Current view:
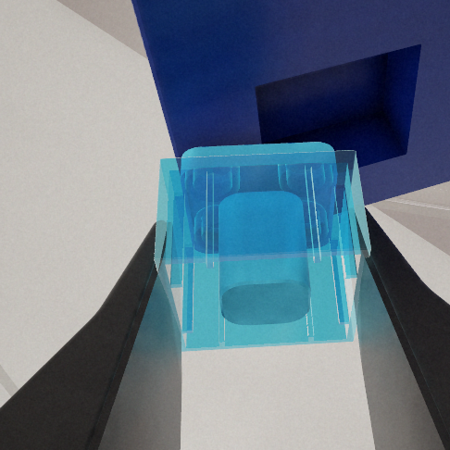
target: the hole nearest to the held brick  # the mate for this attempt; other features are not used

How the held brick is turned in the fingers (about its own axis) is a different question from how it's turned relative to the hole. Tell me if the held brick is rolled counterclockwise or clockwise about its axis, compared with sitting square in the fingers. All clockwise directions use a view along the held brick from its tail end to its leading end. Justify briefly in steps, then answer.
Across its leading end, its midline runs from x=187, y=192 to x=331, y=186
Square in the fingers, that would run from x=187, y=194 to x=331, y=184
So it's rolled about 2° clockwise
Answer: Clockwise
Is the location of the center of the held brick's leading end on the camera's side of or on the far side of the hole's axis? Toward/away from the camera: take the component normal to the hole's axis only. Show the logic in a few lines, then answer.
Leading end at x=259, y=189, hole at x=338, y=124
Gap along the axis ≈ 15.2 mm
Pushed straight in, it lands at x=238, y=131
Its miss has a component of 33.2 px towards the camera
Scale that way ≈ 3.2 px/mm
Offset = 33.2 / 3.2 = 10.4 mm
Answer: Camera's side
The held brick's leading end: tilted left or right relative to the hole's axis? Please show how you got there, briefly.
Leading end at x=259, y=189
20 mm back along its center line: x=264, y=284
If it were straight, that would be at x=292, y=279
The difference has a component of 27.4 px left
At about 5.95 px/mm, that's 27.4 / 5.95 = 4.6 mm
Its tail end leans asin(4.6 / 20) = 13° that way, so its leading end points right
Answer: Right
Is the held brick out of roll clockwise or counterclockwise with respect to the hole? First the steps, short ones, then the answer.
Across its leading end, its midline runs from x=187, y=192 to x=331, y=186
Matched to the hole, that would run from x=188, y=195 to x=331, y=183
So it's rolled about 3° clockwise
Answer: Clockwise
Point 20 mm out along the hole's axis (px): x=374, y=197
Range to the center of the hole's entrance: 14.8 cm
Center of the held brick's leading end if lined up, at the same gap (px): x=365, y=178
